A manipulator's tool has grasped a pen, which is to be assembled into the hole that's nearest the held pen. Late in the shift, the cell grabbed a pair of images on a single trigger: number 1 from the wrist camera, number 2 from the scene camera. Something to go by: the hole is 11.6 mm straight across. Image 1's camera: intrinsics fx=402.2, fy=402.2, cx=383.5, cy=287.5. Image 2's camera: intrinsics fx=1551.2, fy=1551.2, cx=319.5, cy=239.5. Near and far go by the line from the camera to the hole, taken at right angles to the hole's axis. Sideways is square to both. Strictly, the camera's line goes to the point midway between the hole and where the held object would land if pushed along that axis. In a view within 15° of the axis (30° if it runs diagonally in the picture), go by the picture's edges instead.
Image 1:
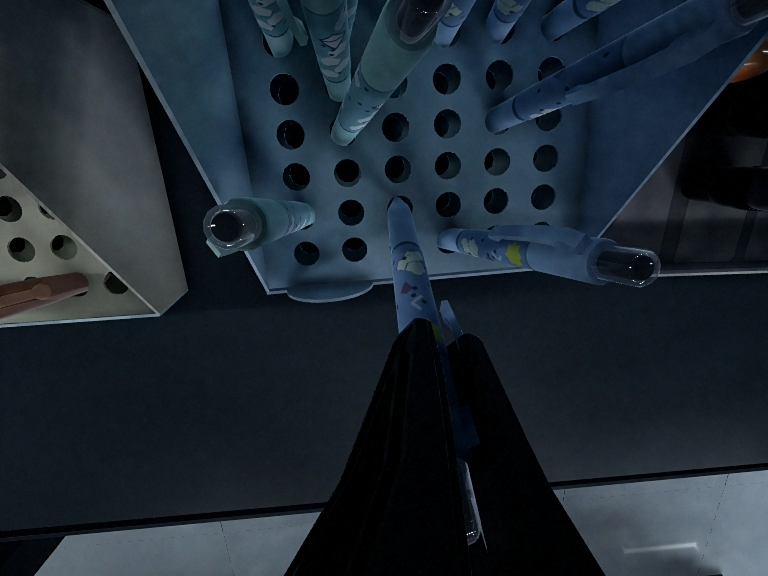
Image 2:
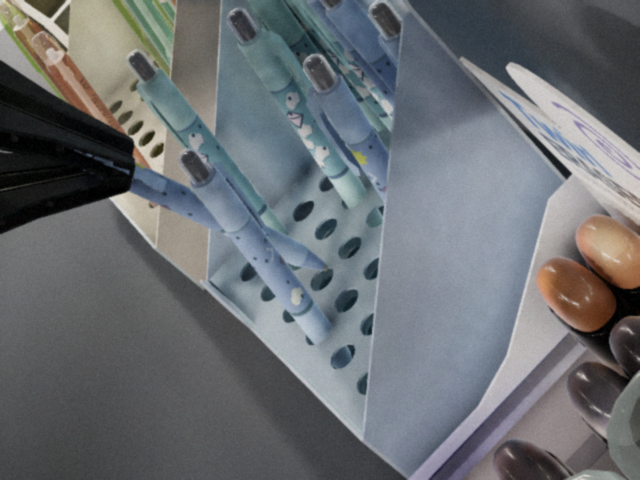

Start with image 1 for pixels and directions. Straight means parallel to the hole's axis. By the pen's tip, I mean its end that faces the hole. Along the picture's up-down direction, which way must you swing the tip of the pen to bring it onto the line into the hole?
Downward

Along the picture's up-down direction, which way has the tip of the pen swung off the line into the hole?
Upward

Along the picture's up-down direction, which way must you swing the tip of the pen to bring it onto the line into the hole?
Downward

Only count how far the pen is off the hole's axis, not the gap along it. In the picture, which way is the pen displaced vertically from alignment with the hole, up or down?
Up

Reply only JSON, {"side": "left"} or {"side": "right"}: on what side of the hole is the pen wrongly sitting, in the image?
{"side": "left"}
